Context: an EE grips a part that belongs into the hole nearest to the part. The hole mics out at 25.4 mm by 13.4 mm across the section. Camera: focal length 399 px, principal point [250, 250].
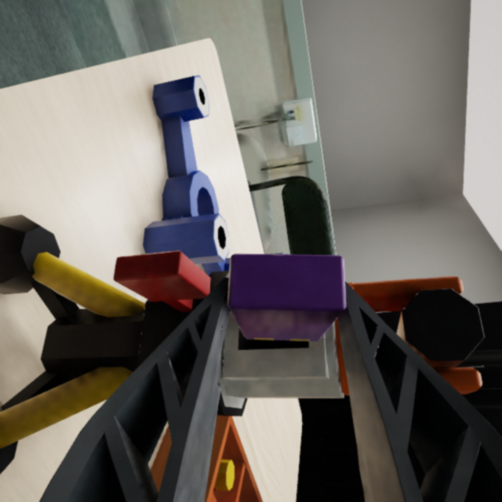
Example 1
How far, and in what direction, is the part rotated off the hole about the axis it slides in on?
1.7 degrees clockwise
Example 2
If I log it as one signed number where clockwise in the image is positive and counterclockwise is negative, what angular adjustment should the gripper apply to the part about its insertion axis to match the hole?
-1.7°
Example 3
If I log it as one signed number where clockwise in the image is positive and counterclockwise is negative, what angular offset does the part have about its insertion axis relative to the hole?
1.7°
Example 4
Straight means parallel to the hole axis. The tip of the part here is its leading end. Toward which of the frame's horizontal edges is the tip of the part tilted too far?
Toward the top edge
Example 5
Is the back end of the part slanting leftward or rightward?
It slants rightward.
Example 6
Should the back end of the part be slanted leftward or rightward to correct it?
It should be slanted leftward.
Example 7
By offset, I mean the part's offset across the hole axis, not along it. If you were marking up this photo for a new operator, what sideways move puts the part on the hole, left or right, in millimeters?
Left, 6.1 mm
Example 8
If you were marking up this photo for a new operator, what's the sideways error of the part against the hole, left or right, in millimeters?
Right, 6.1 mm
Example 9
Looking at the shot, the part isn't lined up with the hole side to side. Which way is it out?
Right
